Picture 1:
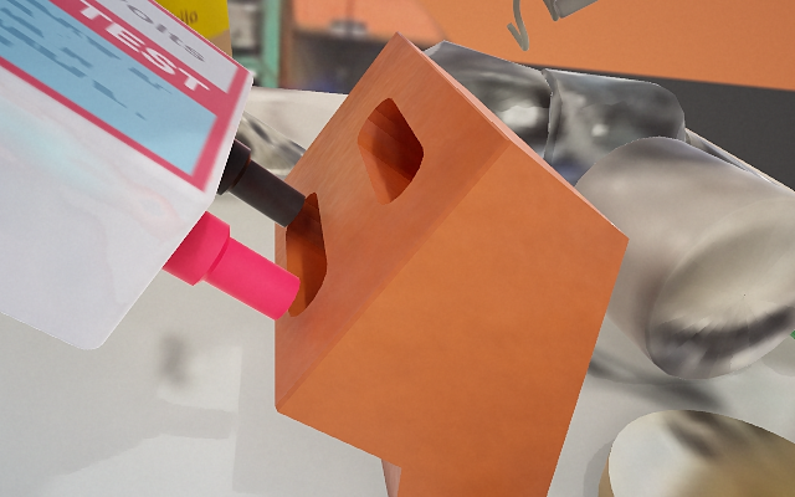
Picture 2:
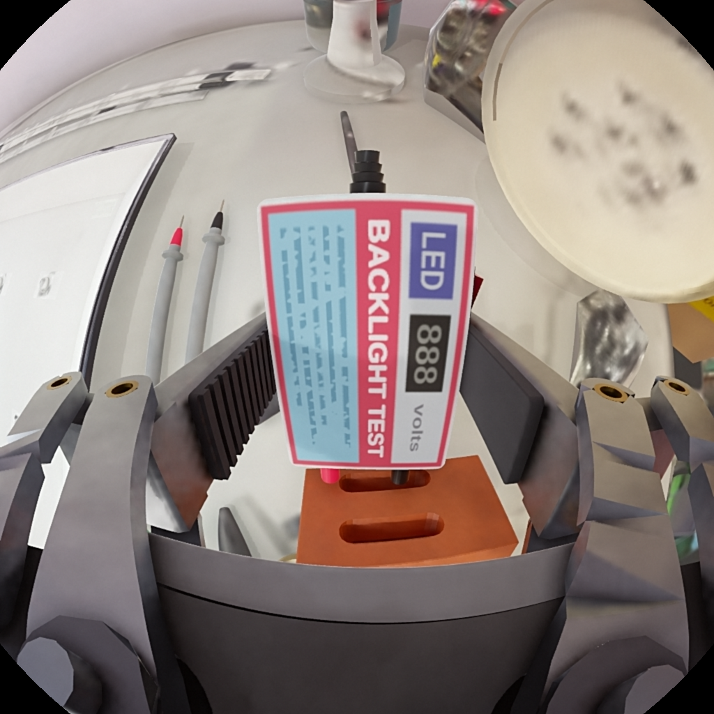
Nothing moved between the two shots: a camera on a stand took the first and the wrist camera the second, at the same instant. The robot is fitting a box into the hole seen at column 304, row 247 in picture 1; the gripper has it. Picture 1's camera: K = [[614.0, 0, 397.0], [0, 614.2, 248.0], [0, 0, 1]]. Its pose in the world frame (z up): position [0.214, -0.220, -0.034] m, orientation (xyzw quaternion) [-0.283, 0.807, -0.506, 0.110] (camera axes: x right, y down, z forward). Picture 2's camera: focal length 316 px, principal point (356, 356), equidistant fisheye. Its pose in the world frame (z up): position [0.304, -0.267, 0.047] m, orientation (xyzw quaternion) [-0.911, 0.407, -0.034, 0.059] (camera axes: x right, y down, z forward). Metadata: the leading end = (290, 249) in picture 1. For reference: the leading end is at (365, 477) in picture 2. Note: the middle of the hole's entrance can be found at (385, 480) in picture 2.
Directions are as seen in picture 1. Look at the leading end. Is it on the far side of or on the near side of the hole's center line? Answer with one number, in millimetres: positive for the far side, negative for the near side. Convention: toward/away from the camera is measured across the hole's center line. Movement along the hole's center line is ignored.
-9.1

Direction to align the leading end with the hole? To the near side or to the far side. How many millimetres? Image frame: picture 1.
Far side, 9.1 mm

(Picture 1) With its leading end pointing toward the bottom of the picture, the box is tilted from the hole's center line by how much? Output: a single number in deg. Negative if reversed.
1

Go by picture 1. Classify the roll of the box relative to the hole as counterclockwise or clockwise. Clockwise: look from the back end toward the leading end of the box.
Clockwise

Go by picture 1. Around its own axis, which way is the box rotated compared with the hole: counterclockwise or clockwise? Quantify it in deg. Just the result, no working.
Clockwise, 5 deg

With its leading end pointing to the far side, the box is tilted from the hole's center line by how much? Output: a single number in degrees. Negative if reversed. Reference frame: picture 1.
-1
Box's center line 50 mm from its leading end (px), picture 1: (15, 79)
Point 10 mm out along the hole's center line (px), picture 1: (261, 222)
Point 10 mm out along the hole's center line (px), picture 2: (385, 465)
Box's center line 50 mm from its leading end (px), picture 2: (365, 378)
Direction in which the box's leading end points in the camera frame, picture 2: [0.01, 0.90, 0.44]
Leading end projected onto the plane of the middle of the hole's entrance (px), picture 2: (365, 485)
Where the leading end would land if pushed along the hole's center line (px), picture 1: (312, 262)

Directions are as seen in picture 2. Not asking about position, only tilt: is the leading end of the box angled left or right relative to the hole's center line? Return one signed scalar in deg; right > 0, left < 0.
-1

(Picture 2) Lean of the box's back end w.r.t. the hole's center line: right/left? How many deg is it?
Right, 1 deg

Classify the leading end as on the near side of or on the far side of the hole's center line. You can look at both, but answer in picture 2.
Near side

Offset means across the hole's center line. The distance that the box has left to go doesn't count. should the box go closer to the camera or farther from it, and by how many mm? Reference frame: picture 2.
farther from the camera, 2.7 mm
